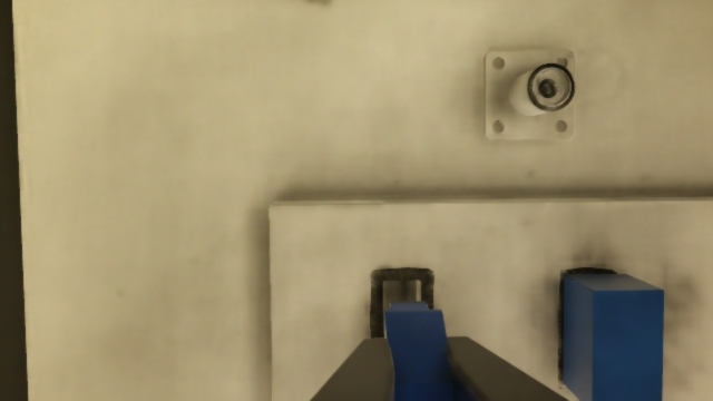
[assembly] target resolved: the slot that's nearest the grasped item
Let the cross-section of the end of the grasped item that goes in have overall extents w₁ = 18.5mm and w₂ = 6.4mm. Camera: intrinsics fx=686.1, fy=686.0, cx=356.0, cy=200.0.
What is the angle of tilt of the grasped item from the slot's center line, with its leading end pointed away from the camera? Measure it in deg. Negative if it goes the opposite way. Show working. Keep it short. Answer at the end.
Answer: If it were straight, the grasped item would be seen about 17° from end-on
It's seen about 20° from end-on
Its back end leans 20 - 17 = 3° away from the camera, so its leading end points towards the camera
=> -3
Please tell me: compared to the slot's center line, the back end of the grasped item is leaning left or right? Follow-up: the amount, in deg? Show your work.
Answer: Leading end at (408, 351)
20 mm back along its center line: (418, 397)
If it were straight, that would be at (419, 389)
The difference has a component of 2.6 px left
At about 6.66 px/mm, that's 2.6 / 6.66 = 0.4 mm
Its back end leans asin(0.4 / 20) = 1° that way, so its leading end points right
=> left, 1°
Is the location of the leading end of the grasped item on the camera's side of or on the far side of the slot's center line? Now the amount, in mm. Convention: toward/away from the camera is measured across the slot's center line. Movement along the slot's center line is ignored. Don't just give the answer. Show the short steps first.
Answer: Leading end at (408, 351), slot at (402, 330)
Gap along the axis ≈ 7.6 mm
Pushed straight in, it lands at (404, 340)
Its miss has a component of 9.8 px away from the camera
Scale that way ≈ 5.18 px/mm
Offset = 9.8 / 5.18 = 1.9 mm
=> far side, 1.9 mm
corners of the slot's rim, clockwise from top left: (382, 280), (421, 279), (422, 380), (382, 381)
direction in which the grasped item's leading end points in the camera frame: [-0.01, -0.13, 0.99]
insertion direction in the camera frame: [-0.01, -0.06, 1.00]
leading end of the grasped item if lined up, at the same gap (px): (405, 341)
